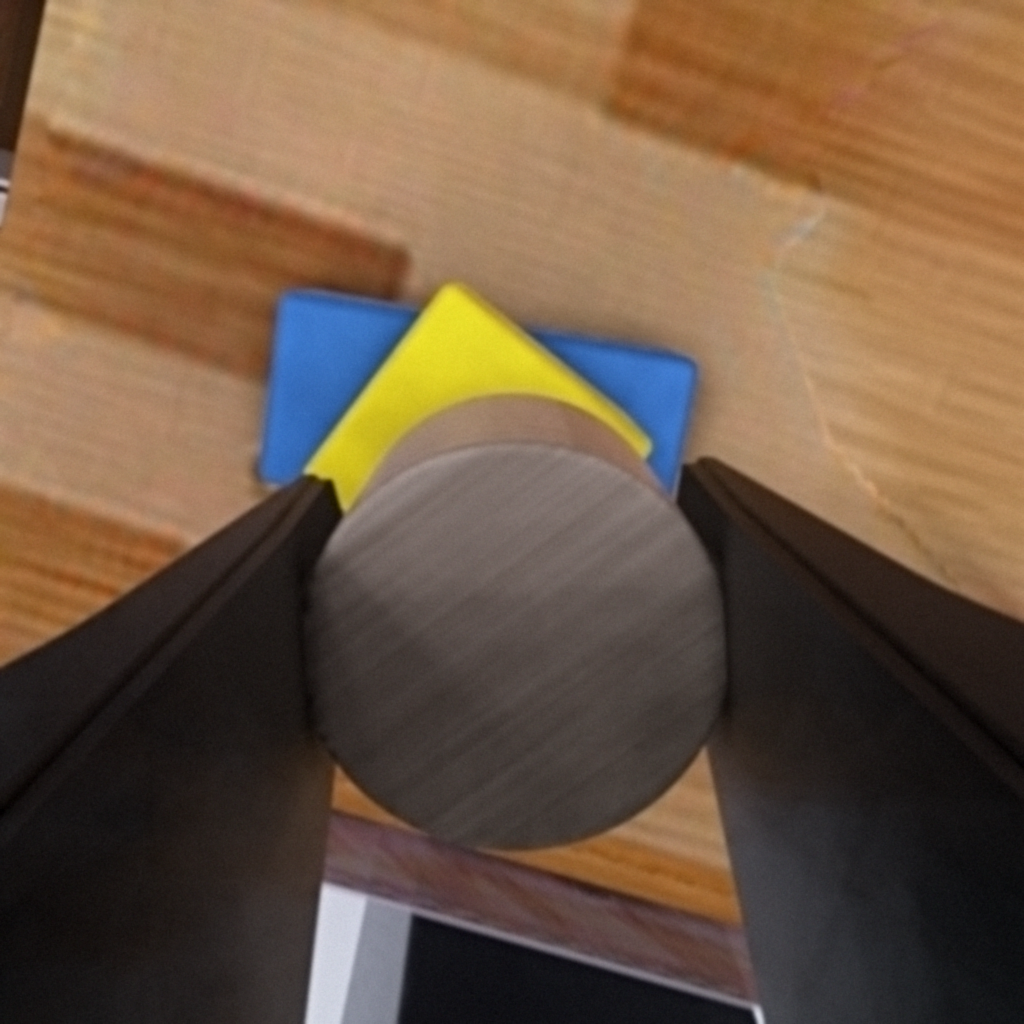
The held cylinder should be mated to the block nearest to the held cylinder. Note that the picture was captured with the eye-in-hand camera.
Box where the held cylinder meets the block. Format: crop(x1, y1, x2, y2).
crop(70, 290, 690, 910)
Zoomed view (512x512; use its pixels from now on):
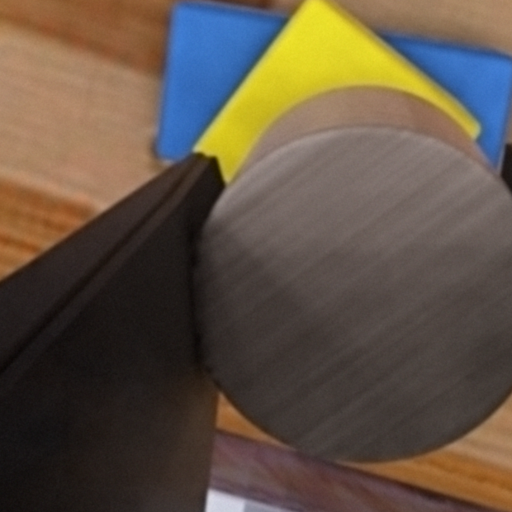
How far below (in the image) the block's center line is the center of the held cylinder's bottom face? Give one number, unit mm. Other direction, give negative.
3.3
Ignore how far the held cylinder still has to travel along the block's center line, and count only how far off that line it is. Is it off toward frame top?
No
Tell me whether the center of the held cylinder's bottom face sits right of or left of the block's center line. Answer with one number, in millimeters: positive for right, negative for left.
3.9
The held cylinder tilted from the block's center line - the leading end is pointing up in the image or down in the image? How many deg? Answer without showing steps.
up, 0.6°
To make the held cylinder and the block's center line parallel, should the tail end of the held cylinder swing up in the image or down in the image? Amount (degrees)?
up, 0.6°
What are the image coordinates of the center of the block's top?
[336, 142]
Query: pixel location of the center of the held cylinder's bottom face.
[365, 214]
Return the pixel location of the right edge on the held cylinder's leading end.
[495, 214]
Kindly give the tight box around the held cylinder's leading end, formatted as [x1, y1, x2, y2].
[234, 85, 495, 336]
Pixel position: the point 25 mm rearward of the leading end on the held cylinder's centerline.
[367, 287]
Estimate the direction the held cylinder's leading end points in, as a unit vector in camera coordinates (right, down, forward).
[-0.01, -0.22, 0.97]
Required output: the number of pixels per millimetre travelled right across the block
6.6
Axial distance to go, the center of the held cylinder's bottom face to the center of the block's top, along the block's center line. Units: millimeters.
Can't tell exactly from nearly end-on: probably 29 to 44 mm. A side view would settle it.
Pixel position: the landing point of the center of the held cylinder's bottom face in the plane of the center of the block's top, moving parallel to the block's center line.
[362, 163]
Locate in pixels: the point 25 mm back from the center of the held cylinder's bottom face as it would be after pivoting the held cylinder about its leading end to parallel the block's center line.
[369, 284]
